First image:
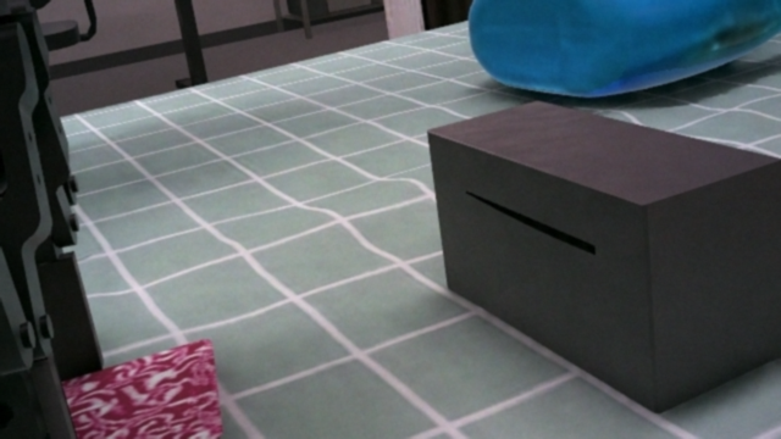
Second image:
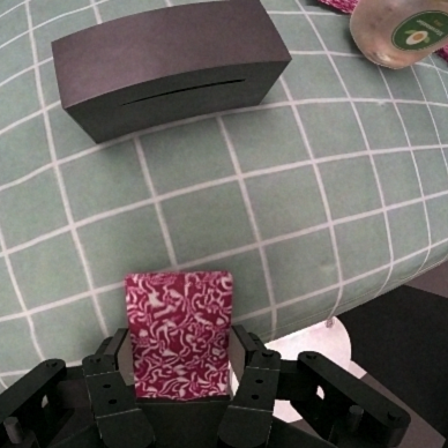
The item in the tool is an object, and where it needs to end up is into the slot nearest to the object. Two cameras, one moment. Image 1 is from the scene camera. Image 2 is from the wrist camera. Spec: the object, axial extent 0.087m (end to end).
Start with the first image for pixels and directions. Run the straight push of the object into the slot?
Not yet. Swing the object's back end 15° nearer to the camera, pivoting on its leading end. Shift the object 14.6 mm toward the top of the picture and 33.7 mm nearer to the camera. Then guide it straight in.
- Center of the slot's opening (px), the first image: (524, 220)
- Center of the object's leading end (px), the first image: (217, 382)
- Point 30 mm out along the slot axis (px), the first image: (421, 252)
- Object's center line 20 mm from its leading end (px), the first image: (139, 406)
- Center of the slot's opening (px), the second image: (183, 90)
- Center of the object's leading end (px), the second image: (178, 272)
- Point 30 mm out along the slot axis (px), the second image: (203, 150)
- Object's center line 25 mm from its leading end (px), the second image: (179, 317)
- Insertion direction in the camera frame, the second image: [-0.27, -0.95, -0.17]
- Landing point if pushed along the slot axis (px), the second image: (136, 126)
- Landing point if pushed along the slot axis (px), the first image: (485, 290)
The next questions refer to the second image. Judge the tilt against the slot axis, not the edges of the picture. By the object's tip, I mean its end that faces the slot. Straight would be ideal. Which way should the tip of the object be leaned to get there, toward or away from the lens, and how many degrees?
Away from the lens, 4°
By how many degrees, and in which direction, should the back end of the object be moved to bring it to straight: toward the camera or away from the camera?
4°, toward the camera
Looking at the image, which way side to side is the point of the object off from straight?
Right
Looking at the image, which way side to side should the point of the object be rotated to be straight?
Left
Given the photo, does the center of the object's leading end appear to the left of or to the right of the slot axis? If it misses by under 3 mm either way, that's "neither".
Left
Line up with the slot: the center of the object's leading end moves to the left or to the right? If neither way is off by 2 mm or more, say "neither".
Right
